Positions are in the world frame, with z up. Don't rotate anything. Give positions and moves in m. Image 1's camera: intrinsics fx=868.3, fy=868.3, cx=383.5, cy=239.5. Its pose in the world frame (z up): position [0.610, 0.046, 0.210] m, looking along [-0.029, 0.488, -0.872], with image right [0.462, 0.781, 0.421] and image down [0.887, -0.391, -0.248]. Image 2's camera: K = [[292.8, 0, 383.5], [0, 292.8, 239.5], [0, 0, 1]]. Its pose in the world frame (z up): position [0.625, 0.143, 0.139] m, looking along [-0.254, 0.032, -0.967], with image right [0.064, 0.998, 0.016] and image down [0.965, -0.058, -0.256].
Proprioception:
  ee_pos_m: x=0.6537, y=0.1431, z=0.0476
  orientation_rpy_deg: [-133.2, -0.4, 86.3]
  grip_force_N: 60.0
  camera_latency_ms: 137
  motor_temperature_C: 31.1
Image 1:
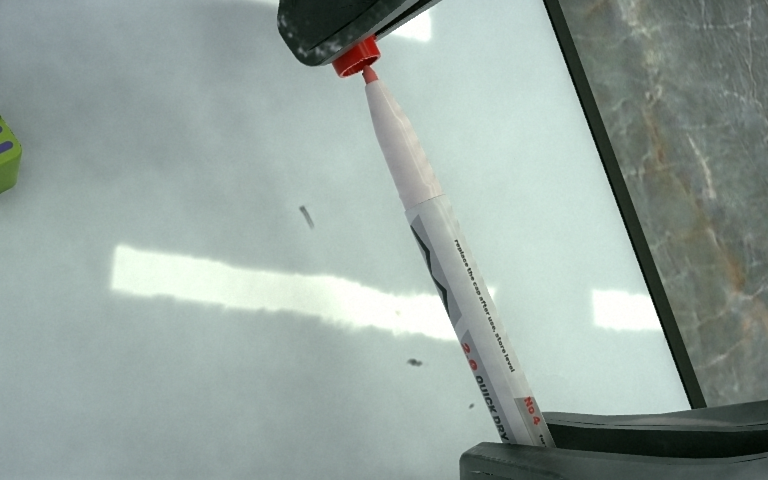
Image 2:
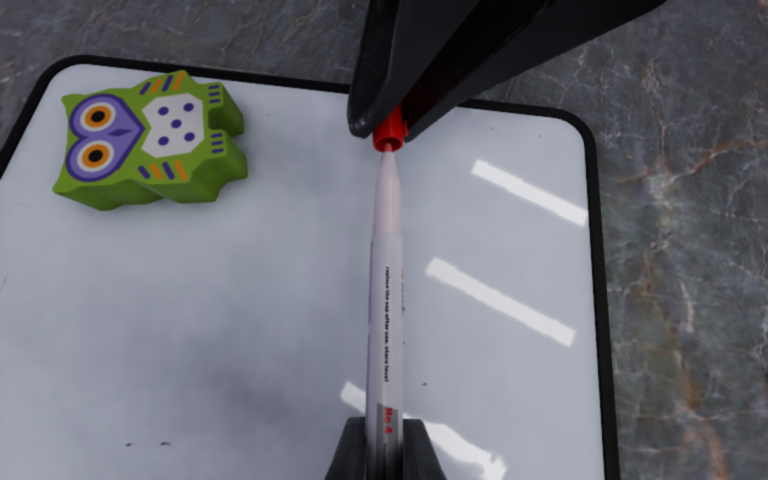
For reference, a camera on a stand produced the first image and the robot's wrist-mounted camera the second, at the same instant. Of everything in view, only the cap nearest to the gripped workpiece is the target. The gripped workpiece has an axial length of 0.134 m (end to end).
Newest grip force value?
60.0 N
